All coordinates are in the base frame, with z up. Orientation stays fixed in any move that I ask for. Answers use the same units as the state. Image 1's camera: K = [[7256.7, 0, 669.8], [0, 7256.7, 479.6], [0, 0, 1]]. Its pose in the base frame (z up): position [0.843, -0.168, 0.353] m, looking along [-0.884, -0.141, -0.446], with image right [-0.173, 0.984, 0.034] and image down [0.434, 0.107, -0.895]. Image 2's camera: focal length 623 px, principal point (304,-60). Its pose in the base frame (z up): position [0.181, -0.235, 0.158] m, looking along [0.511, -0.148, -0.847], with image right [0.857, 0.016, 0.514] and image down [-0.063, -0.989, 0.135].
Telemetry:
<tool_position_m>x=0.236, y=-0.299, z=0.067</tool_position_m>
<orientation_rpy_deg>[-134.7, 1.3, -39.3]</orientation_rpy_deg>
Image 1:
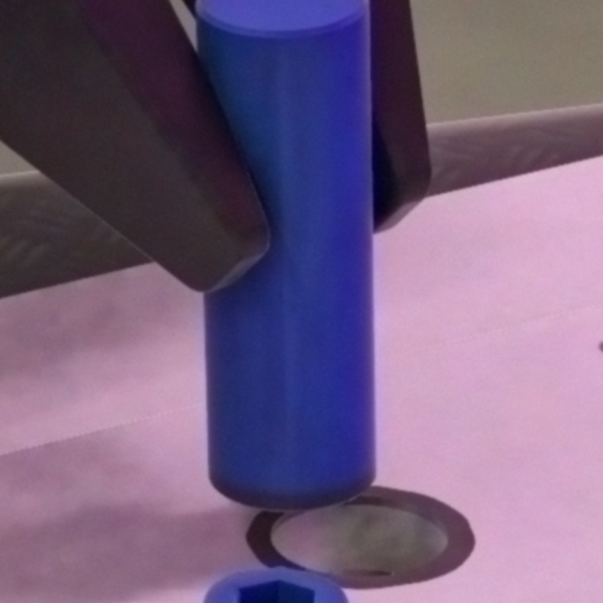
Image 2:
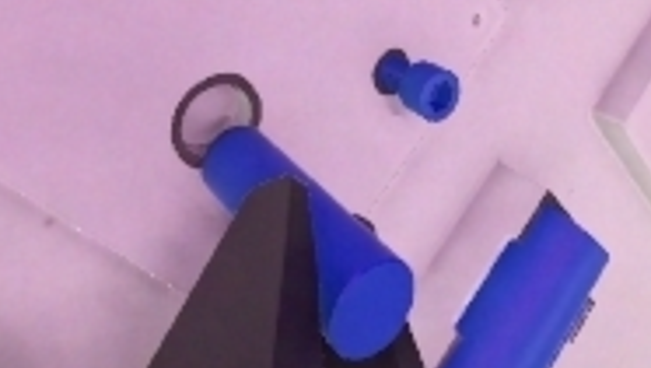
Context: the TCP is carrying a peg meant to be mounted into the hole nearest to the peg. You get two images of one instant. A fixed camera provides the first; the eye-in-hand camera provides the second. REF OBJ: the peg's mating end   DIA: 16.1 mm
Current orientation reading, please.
[-134.7, 1.3, -39.3]
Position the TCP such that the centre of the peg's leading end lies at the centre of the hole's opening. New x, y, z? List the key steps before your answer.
Now at x=0.236, y=-0.299, z=0.067
Move by x=-0.001, y=0.006, z=-0.006
x: 0.236 - 0.001 = 0.235
y: -0.299 + 0.006 = -0.293
z: 0.067 - 0.006 = 0.061
Answer: x=0.235, y=-0.293, z=0.061
